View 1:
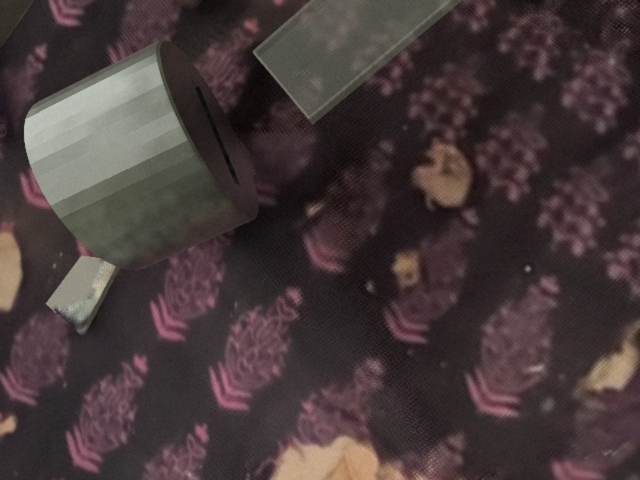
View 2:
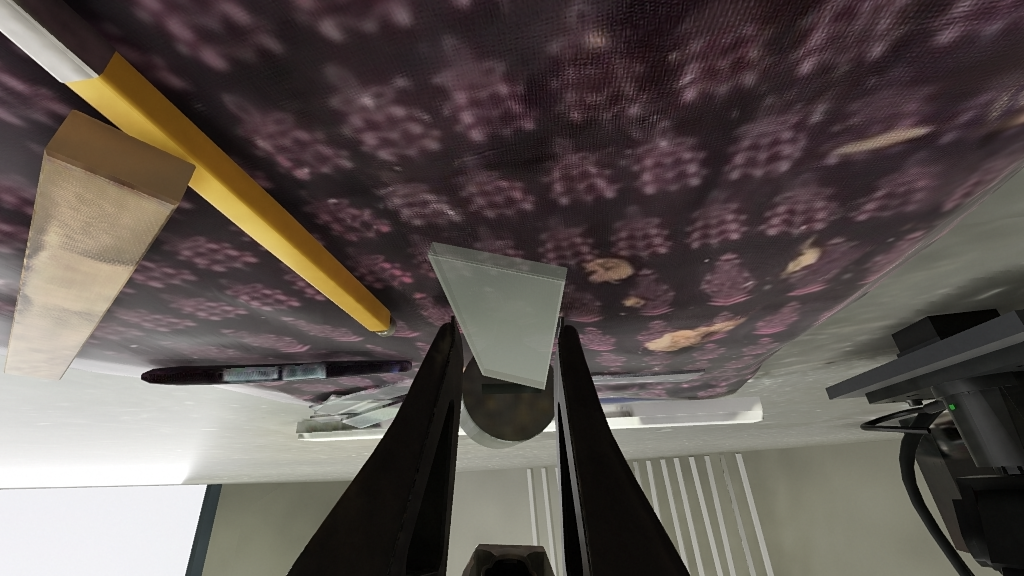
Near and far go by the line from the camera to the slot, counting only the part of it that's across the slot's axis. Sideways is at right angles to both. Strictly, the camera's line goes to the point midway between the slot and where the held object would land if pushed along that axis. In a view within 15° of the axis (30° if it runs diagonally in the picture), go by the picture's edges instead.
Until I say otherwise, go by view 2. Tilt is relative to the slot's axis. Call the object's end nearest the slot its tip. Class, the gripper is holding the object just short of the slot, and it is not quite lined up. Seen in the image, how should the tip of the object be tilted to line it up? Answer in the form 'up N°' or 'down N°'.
down 2°
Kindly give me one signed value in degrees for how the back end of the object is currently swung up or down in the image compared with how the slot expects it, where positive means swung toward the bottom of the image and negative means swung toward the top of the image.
+2°
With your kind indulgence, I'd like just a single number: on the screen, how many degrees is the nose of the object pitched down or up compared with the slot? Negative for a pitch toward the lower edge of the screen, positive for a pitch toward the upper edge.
+2°
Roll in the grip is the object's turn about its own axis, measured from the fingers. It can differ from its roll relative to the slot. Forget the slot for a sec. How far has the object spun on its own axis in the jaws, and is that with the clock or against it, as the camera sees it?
13 degrees with the clock
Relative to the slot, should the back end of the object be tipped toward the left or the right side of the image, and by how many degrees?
Toward the right side, 15 degrees
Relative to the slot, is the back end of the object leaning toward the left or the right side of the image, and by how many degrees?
Toward the left side, 15 degrees
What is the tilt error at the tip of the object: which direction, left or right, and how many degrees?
Right, 15°
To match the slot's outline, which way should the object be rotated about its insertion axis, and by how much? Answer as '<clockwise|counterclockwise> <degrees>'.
counterclockwise 17
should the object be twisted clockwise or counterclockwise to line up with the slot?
counterclockwise
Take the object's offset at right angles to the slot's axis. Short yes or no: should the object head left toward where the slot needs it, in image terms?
No
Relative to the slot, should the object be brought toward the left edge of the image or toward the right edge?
It should be brought toward the right edge.
